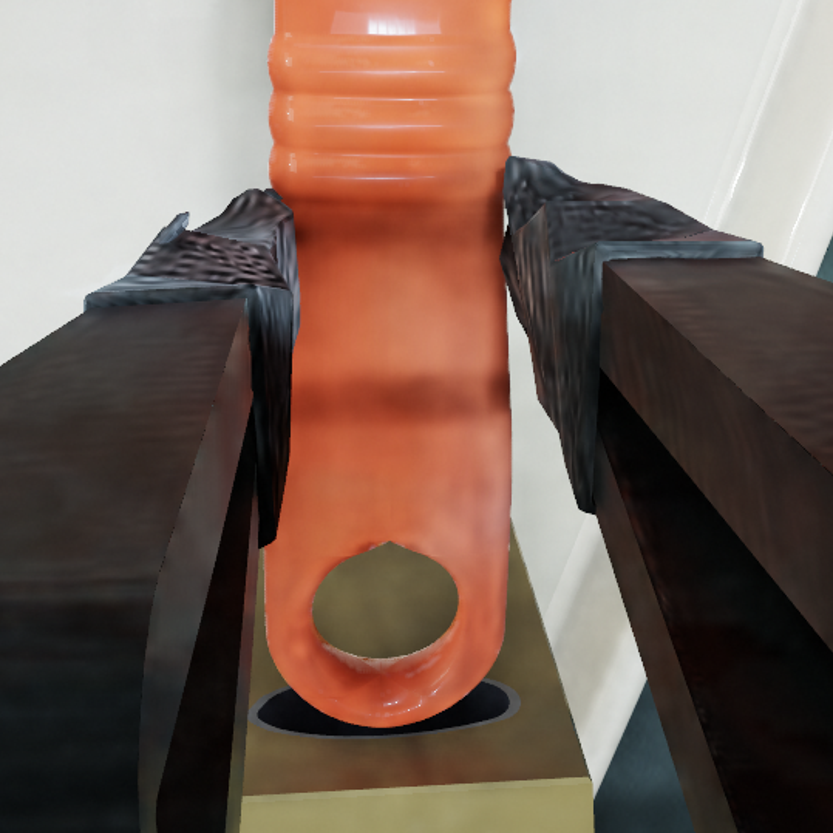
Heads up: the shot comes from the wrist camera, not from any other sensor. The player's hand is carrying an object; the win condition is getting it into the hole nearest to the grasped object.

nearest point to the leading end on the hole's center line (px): [380, 678]
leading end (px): [378, 709]
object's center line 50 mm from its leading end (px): [399, 312]
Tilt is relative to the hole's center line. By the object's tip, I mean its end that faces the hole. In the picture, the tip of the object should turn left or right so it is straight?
right
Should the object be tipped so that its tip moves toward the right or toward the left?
Its tip should move toward the right.
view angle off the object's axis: 45.0°
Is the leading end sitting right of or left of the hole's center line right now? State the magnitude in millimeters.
left, 0.5 mm
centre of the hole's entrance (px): [382, 703]
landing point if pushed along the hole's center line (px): [379, 735]
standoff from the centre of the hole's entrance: 3.2 mm
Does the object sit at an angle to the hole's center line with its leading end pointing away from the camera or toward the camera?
away
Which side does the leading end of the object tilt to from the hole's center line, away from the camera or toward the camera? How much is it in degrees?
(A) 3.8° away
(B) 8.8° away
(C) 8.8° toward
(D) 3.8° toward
B
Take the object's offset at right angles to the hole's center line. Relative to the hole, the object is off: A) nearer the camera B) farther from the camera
A
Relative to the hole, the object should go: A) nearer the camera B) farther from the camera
B
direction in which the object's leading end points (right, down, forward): [-0.01, 0.92, 0.38]
